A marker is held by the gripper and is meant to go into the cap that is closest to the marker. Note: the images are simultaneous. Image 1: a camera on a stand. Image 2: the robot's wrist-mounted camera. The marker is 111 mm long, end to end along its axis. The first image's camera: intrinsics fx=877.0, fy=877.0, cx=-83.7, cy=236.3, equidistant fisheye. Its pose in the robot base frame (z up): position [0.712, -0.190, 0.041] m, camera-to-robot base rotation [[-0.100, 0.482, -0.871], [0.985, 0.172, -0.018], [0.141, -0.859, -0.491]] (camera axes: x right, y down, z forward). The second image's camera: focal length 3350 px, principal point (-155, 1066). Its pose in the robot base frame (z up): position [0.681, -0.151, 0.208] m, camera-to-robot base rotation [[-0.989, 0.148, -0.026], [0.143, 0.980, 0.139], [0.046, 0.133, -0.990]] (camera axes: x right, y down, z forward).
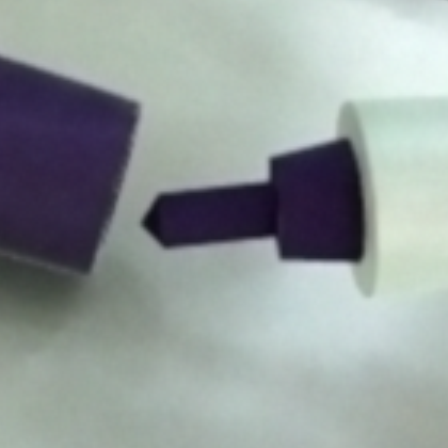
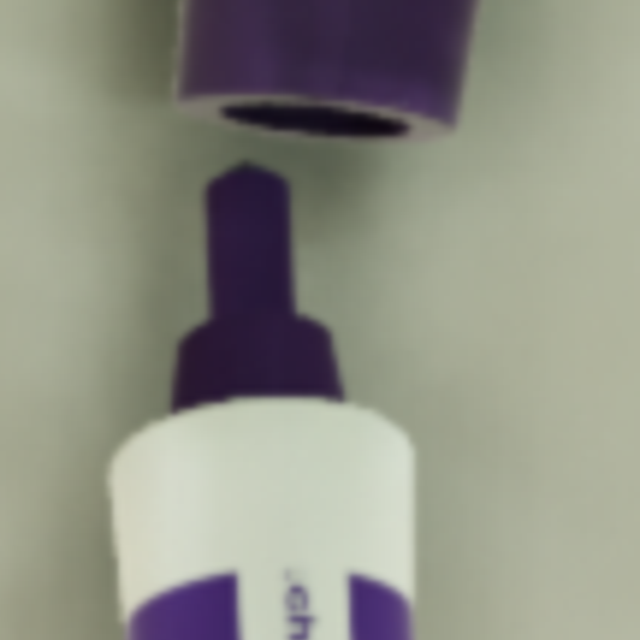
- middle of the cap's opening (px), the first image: (118, 191)
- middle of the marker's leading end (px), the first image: (138, 223)
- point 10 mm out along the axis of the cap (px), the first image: (223, 224)
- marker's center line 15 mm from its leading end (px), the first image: (308, 205)
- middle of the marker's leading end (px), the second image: (245, 160)
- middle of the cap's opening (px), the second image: (314, 120)
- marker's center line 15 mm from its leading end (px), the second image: (256, 395)
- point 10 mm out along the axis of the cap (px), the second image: (292, 295)
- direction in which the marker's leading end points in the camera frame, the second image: [-0.01, -0.97, 0.25]
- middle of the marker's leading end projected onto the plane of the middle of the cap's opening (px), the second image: (250, 114)
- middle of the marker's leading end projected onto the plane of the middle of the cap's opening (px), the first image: (110, 214)

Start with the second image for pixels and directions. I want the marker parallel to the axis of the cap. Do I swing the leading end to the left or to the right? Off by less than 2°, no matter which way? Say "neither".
right

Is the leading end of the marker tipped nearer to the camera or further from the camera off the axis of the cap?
further

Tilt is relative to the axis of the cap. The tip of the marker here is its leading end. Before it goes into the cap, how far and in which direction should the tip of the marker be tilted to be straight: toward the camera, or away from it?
22.2° toward the camera

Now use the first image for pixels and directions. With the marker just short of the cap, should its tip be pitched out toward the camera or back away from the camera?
Out toward the camera

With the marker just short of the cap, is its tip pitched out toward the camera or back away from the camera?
Back away from the camera
